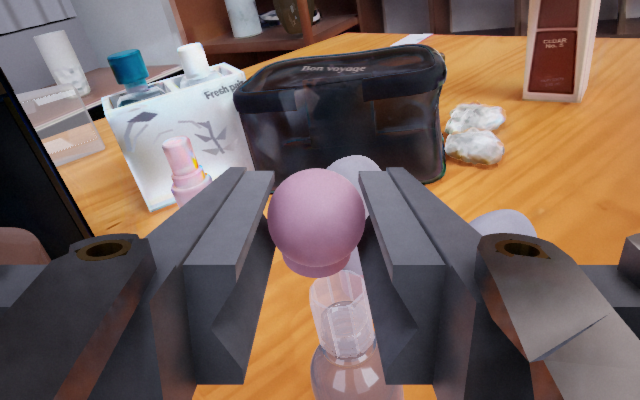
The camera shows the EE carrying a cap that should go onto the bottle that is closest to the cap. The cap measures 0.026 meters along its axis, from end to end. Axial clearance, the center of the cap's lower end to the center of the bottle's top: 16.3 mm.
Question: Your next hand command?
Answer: Tilt the cap's upper end 9° left and 11° away from the camera, pivoting on its bottom. Shift the cap 3.7 mm right and 1.1 mm away from the camera. Then slide it straight on.
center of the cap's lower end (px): (316, 251)
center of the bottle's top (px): (337, 288)
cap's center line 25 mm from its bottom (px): (316, 181)
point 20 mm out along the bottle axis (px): (326, 235)
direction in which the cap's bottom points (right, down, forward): [0.00, 0.75, 0.66]
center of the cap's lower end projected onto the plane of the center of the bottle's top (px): (326, 293)
